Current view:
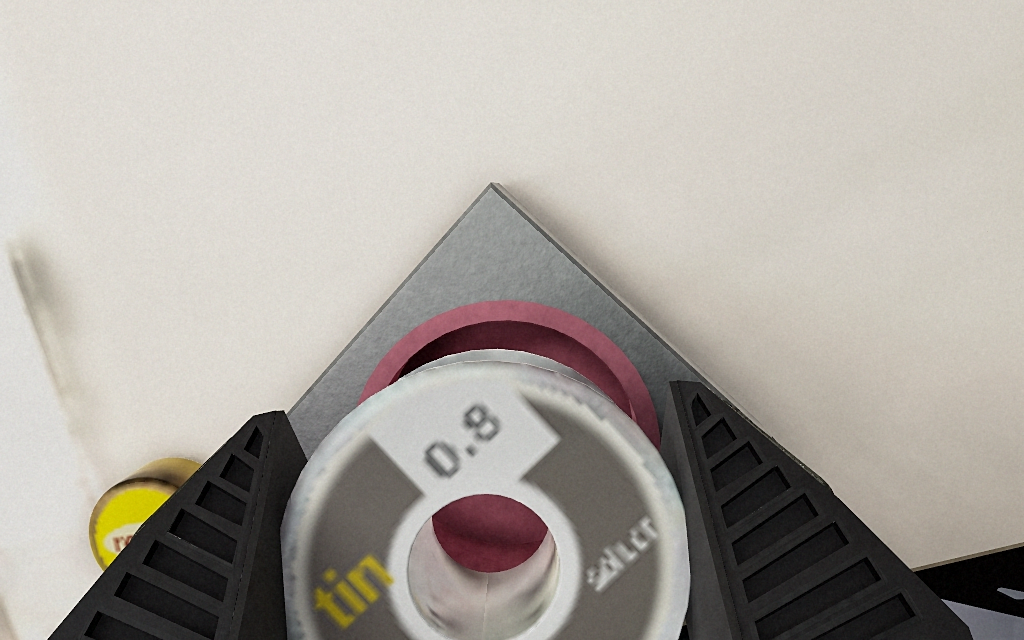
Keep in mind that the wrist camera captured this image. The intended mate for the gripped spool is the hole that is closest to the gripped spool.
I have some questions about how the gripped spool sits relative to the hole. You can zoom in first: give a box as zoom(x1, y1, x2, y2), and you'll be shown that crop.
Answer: zoom(280, 130, 790, 640)
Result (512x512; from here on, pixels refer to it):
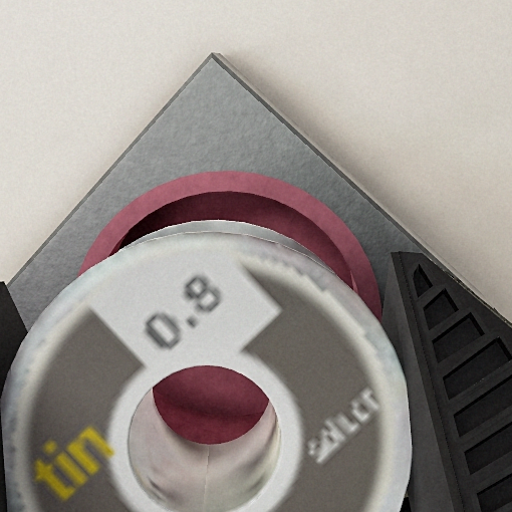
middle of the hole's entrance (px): (224, 325)
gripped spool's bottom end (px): (211, 383)
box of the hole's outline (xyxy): [90, 192, 361, 452]
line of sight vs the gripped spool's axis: 15°
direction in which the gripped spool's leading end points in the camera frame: [-0.01, -0.01, 1.00]
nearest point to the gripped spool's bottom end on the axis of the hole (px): (213, 383)
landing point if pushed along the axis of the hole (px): (223, 325)
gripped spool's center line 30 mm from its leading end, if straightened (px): (193, 473)
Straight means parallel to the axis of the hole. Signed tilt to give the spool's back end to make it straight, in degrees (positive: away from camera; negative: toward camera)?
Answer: +9°
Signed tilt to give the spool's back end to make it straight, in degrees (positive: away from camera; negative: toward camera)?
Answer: +9°
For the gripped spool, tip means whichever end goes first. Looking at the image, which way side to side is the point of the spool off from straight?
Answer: Left
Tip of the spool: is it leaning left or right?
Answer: Left.
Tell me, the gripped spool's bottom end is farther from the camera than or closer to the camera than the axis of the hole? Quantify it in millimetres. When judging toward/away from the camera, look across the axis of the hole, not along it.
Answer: 0.0 mm
